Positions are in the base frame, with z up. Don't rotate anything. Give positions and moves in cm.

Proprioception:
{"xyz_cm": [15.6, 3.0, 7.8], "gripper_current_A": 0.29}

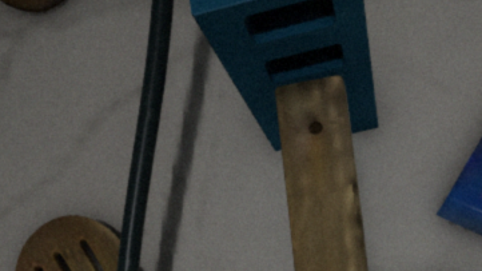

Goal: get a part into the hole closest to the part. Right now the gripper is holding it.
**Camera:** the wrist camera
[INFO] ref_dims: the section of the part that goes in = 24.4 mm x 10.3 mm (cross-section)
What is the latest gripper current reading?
0.29 A
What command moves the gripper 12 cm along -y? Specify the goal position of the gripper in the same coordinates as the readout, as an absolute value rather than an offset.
[15.6, -9.0, 7.8]
